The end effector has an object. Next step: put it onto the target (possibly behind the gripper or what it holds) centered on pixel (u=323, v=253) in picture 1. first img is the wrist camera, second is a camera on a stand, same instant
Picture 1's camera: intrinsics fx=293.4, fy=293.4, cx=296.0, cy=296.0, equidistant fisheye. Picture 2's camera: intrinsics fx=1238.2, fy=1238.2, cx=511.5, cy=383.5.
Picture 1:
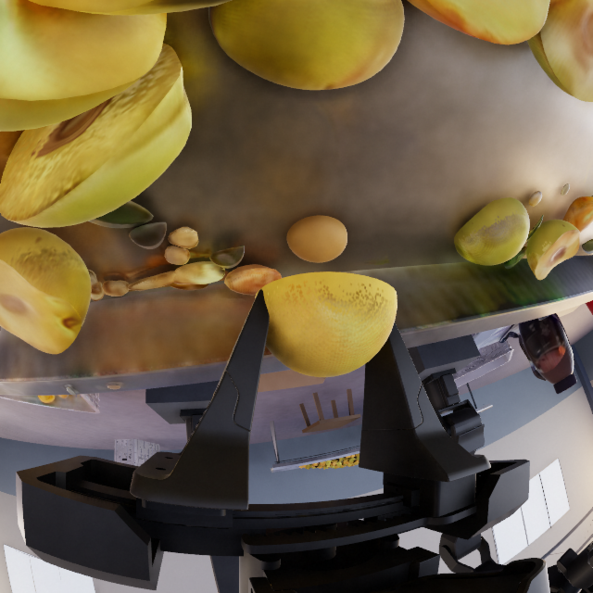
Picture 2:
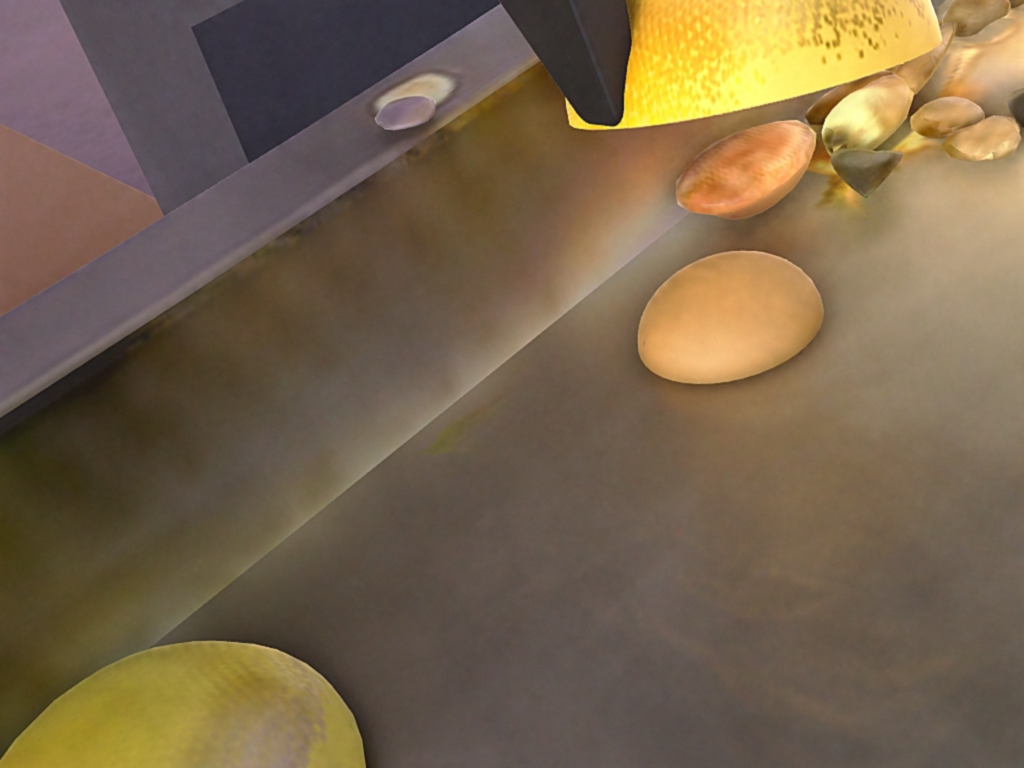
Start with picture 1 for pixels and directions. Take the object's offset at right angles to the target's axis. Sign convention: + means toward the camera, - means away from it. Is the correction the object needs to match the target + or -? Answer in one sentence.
The correction is -.
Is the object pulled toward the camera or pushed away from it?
pulled
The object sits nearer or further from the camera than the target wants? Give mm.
Nearer, 6.7 mm.
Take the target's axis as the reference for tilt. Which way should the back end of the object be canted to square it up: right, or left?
It should be canted right.
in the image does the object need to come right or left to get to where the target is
right
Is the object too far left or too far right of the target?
left
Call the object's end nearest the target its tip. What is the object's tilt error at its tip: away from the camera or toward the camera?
The tip is off by 10° toward the camera.
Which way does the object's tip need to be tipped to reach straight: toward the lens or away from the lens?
Away from the lens, by 10°.
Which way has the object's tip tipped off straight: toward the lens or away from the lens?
Toward the lens, by 10°.
